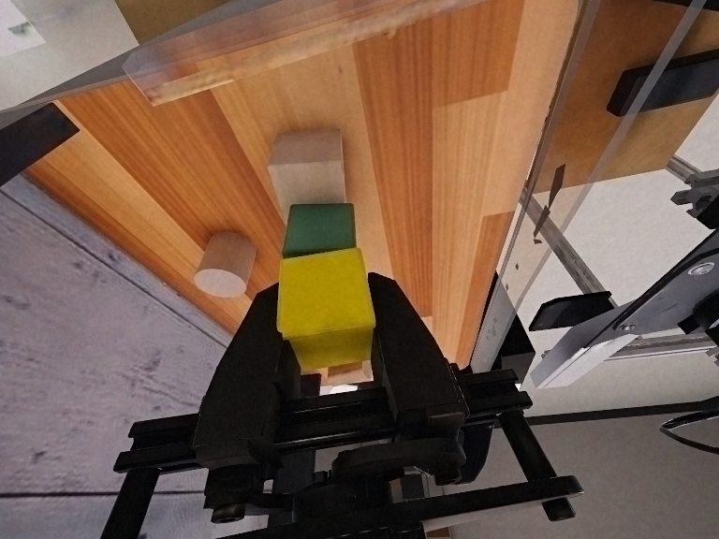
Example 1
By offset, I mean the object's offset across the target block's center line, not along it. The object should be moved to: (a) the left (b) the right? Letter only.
a
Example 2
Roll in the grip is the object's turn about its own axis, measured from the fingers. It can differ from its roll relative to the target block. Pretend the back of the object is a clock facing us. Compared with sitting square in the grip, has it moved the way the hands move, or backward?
It has moved backward, 6°.
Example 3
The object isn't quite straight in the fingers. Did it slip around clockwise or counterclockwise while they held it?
It slipped around counterclockwise, 6 degrees.
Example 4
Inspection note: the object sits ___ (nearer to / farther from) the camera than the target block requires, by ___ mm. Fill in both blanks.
Nearer to, 4.3 mm
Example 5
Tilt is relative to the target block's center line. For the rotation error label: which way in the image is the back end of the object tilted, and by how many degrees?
Right, 5°
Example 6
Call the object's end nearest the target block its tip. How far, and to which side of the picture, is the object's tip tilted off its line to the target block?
5° to the left
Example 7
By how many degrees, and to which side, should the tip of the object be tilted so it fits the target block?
5° to the right
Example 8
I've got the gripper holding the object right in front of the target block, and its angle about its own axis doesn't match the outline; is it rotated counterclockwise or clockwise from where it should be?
It's rotated 5° counterclockwise from where it should be.
